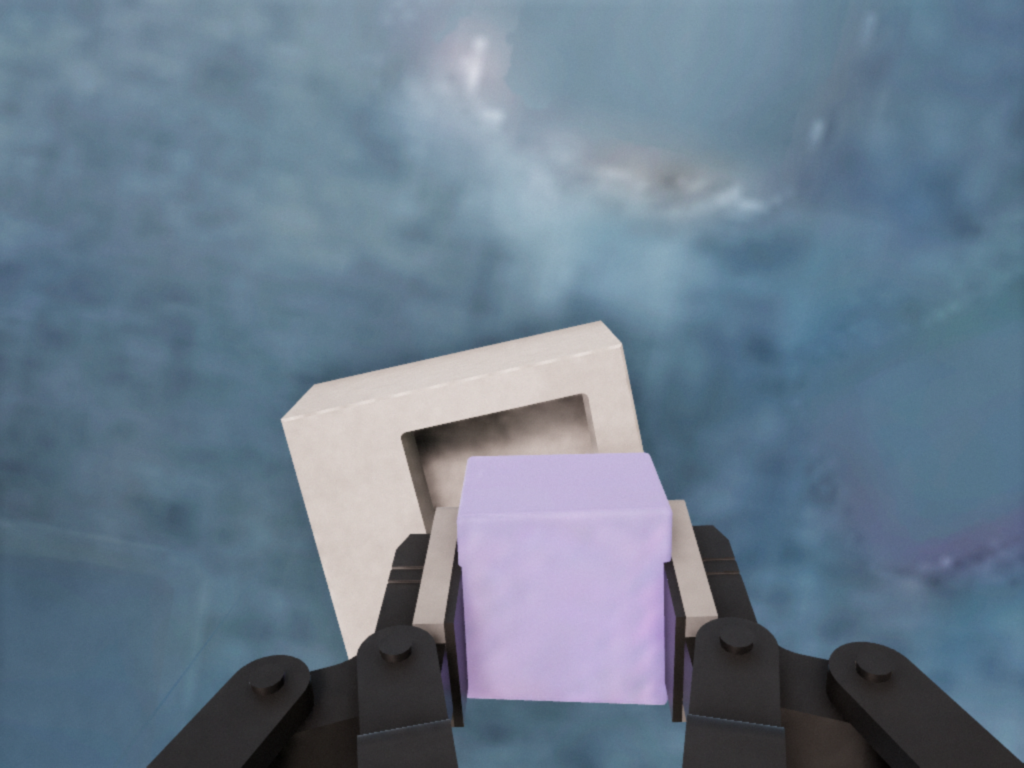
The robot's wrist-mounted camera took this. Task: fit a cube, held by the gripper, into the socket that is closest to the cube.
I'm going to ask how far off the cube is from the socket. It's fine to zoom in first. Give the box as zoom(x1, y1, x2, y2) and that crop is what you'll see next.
zoom(380, 230, 850, 700)
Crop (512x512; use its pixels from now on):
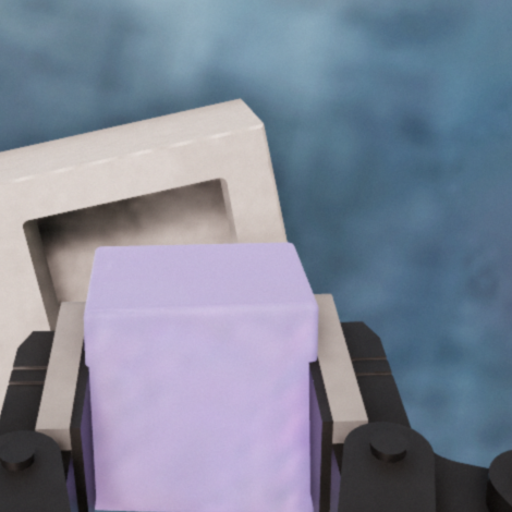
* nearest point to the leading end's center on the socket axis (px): [147, 322]
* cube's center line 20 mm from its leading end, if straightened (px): [205, 374]
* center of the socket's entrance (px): [145, 293]

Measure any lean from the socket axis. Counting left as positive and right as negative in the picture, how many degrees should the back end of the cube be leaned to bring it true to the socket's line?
-3.6°

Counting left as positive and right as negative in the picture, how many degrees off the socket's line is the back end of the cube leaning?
3.6°
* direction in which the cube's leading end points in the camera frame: [0.04, -0.20, 0.98]

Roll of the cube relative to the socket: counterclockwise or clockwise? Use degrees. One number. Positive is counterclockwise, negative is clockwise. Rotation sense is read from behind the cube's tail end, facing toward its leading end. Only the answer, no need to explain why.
-10.4

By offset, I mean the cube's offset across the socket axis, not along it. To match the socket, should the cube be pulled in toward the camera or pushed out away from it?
Pulled in
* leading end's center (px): [196, 332]

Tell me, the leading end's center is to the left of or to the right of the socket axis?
right

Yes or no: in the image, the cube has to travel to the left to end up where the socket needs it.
Yes
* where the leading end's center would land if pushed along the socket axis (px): [190, 302]
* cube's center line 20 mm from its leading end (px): [198, 374]

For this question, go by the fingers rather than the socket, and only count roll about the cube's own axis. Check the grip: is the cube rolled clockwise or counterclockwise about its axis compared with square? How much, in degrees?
clockwise, 0.4 deg
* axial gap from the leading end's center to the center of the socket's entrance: 17.3 mm
